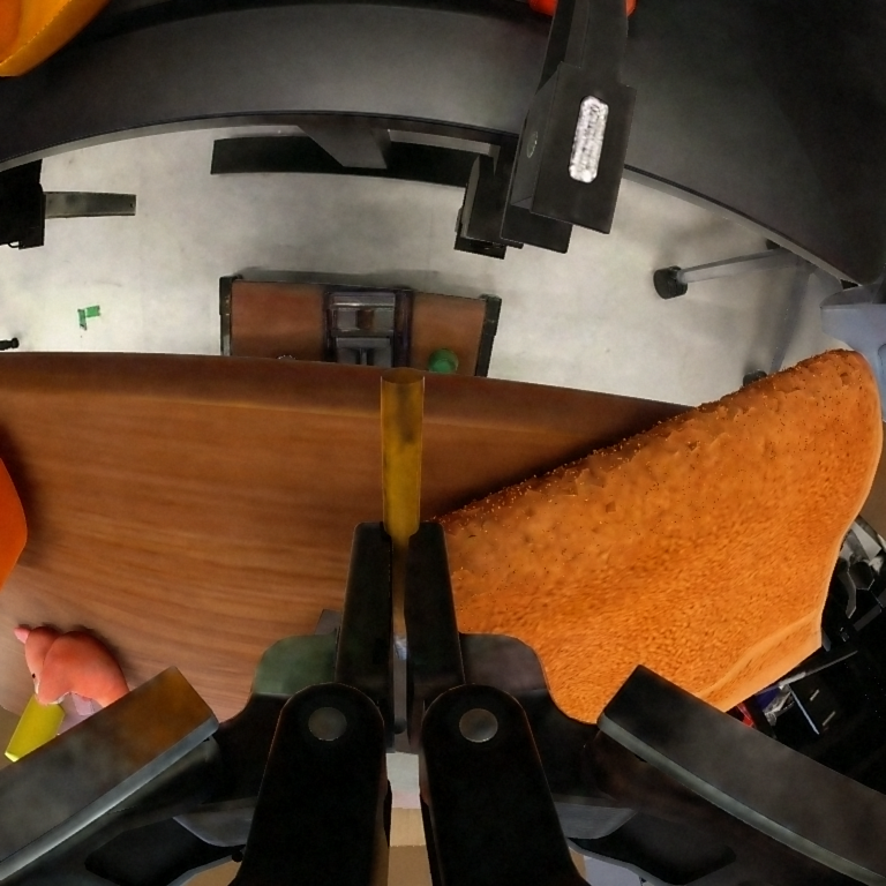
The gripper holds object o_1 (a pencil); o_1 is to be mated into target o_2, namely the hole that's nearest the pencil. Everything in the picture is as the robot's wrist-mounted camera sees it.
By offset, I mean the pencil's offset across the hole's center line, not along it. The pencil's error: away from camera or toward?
Away from the camera.
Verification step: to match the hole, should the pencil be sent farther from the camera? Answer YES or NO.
NO
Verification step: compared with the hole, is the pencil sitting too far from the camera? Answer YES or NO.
YES
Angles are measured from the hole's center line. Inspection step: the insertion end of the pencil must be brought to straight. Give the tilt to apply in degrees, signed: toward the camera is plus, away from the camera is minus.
4°
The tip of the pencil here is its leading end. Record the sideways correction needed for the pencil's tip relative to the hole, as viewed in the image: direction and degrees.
Left, 4°
